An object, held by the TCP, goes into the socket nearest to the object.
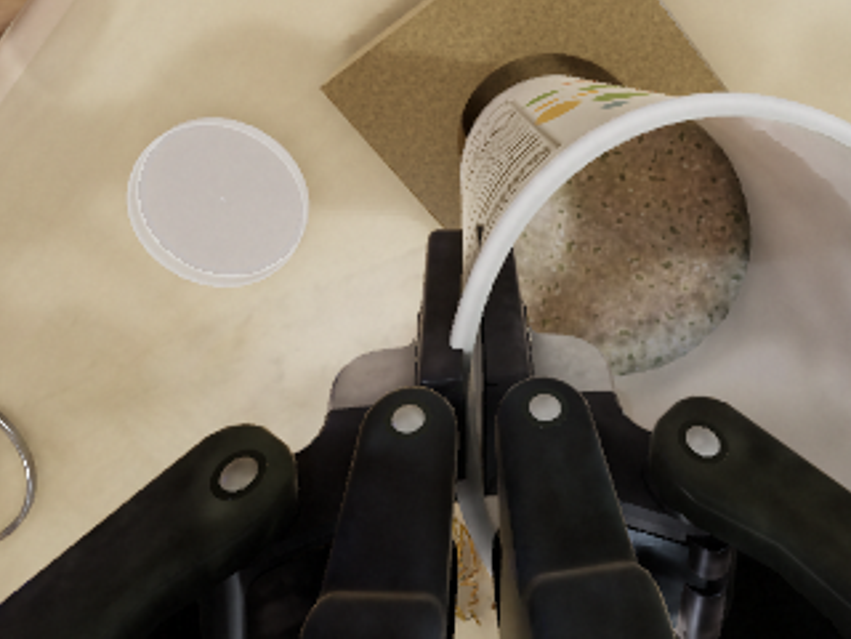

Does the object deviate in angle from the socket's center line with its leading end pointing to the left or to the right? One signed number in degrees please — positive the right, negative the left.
-7

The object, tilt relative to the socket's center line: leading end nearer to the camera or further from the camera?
further

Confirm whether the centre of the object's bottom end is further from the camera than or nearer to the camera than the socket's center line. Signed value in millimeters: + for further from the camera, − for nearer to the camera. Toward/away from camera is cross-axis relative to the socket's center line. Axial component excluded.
1.2

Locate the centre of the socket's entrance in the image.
(551, 143)

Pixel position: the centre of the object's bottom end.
(558, 173)

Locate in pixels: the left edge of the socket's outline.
(457, 156)

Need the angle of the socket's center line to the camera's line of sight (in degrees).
26°

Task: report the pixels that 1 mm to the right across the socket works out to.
2.1

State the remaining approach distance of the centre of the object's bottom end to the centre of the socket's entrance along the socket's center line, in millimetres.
Unclear from this far: about 2 to 33 mm. A closer look would settle it.

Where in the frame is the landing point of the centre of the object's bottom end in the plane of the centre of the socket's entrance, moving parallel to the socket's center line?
(553, 145)

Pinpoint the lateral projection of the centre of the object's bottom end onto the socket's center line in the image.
(555, 171)

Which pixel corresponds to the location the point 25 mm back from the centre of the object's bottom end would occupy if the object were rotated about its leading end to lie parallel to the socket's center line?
(562, 205)
